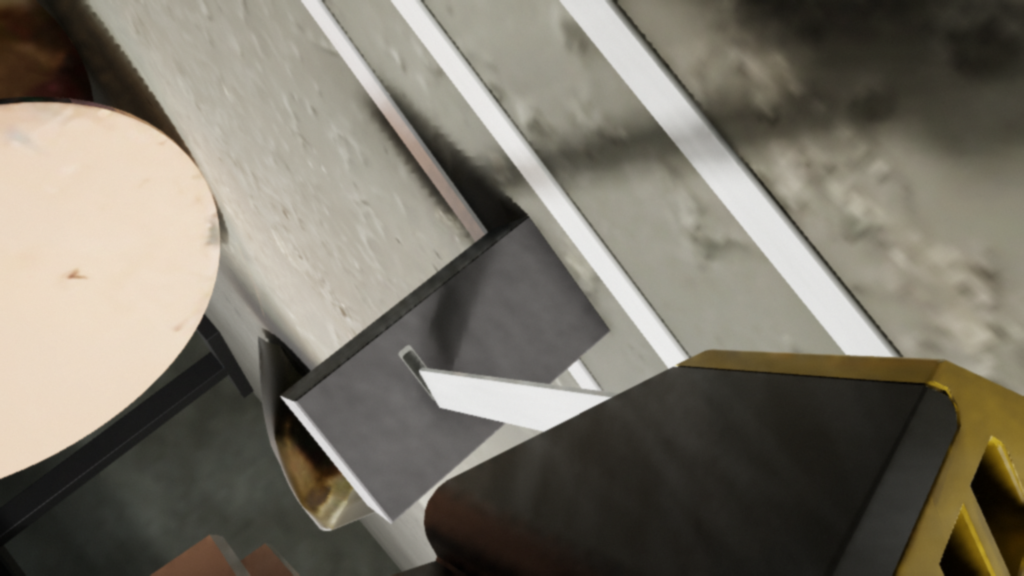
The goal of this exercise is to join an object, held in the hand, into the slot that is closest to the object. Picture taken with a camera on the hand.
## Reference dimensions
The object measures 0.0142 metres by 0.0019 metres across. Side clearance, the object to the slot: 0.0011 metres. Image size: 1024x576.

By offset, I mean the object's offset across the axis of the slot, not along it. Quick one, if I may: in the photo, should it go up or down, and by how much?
Up, 4 mm
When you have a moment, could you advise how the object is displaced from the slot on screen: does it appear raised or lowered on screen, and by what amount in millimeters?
Lowered, 4 mm
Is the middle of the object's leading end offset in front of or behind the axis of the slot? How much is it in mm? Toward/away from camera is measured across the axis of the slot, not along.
3 mm behind
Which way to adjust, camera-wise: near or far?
Near.
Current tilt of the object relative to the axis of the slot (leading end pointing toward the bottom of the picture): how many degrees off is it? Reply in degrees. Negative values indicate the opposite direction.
-0.7
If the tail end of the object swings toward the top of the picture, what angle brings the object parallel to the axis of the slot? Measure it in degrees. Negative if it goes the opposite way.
0.7
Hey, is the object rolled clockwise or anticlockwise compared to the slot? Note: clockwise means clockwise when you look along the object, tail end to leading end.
Clockwise
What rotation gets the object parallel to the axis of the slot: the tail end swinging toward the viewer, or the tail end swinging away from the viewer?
Toward
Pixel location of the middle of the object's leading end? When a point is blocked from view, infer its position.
(431, 387)
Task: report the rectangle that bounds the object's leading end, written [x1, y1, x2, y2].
[418, 367, 444, 408]
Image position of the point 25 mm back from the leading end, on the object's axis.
(462, 393)
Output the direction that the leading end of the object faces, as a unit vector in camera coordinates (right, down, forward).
[-0.44, 0.03, 0.90]
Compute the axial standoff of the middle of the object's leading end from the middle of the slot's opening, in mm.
4
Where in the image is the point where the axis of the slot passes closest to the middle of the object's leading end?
(425, 373)
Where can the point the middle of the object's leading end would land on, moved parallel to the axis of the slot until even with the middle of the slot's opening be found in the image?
(427, 387)
